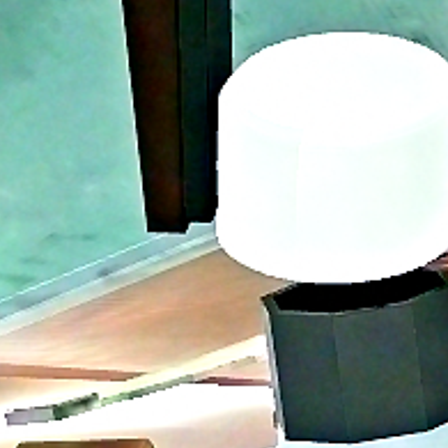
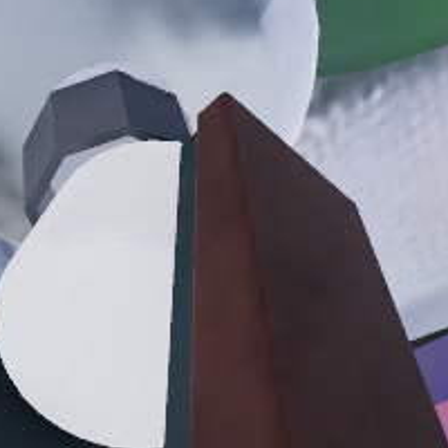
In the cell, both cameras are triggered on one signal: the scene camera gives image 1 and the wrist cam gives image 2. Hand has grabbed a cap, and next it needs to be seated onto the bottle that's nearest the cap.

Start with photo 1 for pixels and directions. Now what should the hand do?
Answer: Tilt the cap's tail end 6° to the left and 17° further from the camera, pivoting on its leading end. Shift the cap 1 mm to the right and 4 mm nearer to the camera. Then slide it straight on.
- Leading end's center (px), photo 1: (337, 224)
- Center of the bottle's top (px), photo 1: (357, 290)
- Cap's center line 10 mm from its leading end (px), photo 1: (336, 146)
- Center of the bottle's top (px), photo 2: (121, 207)
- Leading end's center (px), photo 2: (164, 248)
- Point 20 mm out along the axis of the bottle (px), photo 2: (142, 318)
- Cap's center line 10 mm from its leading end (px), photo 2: (150, 299)
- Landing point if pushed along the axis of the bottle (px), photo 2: (155, 213)
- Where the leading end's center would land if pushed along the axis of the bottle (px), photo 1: (345, 284)
